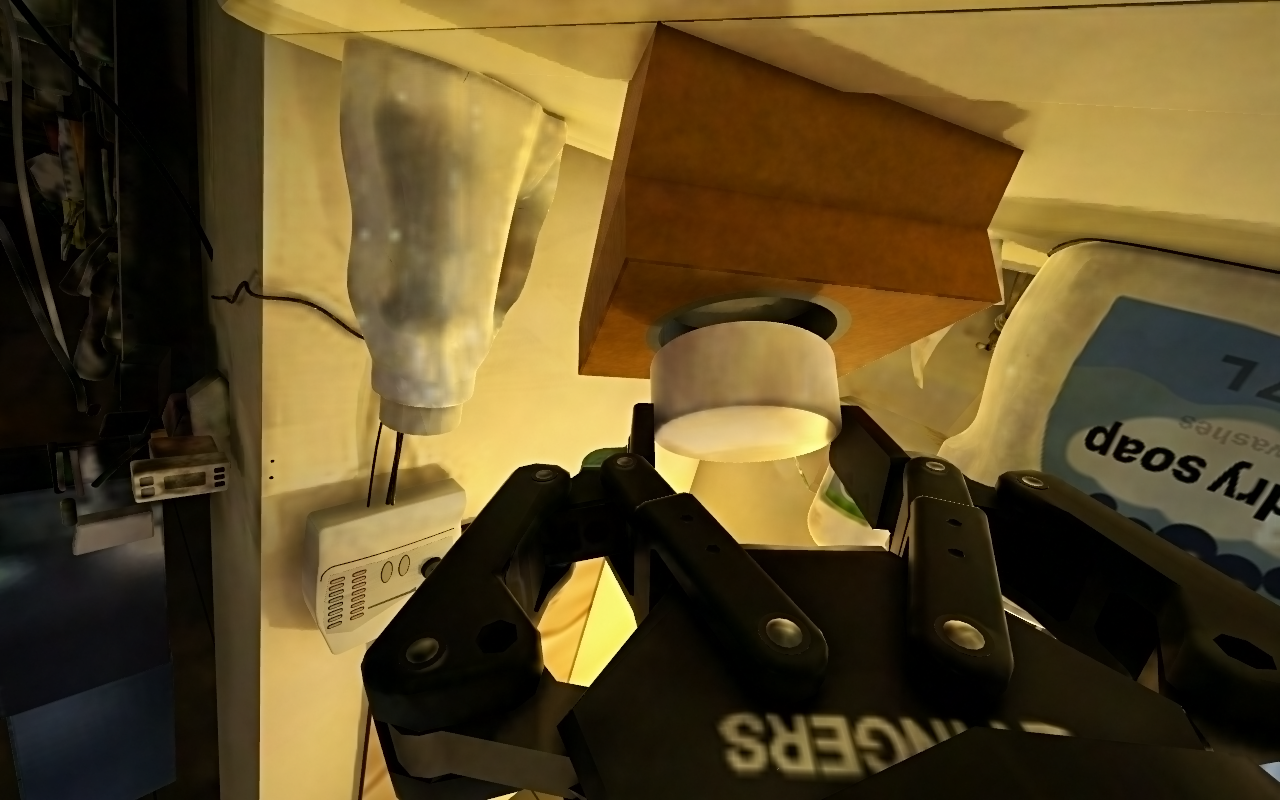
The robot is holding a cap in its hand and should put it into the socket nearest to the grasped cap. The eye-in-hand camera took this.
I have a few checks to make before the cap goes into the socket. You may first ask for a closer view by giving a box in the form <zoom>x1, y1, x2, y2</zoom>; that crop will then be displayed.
<zoom>540, 150, 920, 530</zoom>
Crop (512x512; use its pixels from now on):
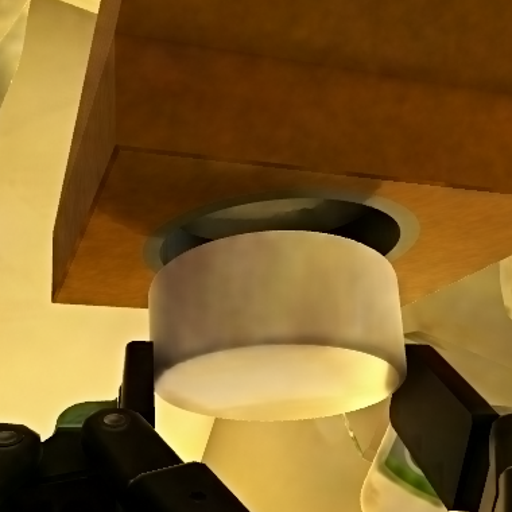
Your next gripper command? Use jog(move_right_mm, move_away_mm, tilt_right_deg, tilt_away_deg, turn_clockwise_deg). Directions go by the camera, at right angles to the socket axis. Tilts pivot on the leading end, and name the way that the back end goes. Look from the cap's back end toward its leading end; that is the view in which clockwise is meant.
jog(2.7, 12.1, 0, 8, 0)
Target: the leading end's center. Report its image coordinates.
(268, 290)
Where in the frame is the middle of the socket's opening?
(275, 250)
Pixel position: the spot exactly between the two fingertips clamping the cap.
(270, 370)
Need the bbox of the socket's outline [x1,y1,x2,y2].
[159, 198, 399, 288]
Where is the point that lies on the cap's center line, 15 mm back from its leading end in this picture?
(271, 344)
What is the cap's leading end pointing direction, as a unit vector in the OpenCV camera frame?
[0.02, -0.92, 0.39]
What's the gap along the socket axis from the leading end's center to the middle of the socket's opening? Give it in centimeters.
1.55 cm
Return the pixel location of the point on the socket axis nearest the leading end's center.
(279, 303)
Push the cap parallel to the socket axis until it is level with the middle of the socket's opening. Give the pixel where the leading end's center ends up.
(264, 235)
